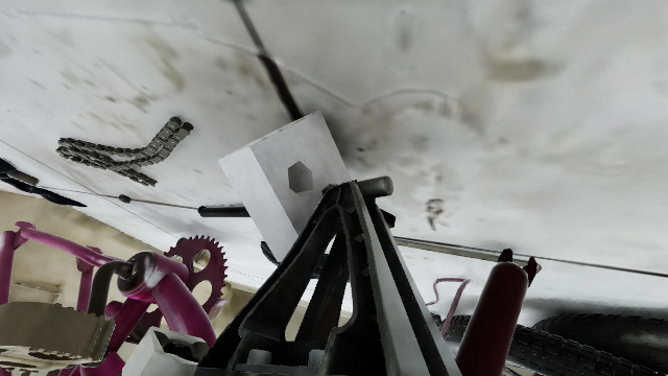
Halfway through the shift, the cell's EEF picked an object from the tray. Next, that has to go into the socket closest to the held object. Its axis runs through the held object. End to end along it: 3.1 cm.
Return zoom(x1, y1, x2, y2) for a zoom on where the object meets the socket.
zoom(230, 100, 410, 280)
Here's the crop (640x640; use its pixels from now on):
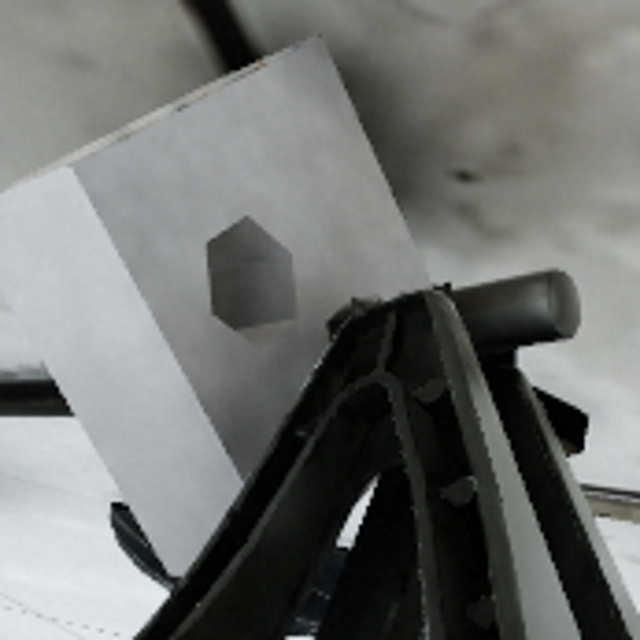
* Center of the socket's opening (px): (253, 282)
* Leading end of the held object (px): (347, 344)
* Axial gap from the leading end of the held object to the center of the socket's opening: 6.9 mm
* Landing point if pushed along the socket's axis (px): (310, 350)
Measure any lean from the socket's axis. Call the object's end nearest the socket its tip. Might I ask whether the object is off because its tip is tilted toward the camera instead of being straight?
Yes
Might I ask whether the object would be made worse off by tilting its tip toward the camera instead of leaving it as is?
Yes
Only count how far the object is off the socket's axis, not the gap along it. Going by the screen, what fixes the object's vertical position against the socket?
Bring it higher
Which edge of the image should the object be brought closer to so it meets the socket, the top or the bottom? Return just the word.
top
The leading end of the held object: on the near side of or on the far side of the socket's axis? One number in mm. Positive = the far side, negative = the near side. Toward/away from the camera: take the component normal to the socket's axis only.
7.8
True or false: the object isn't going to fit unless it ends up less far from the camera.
True
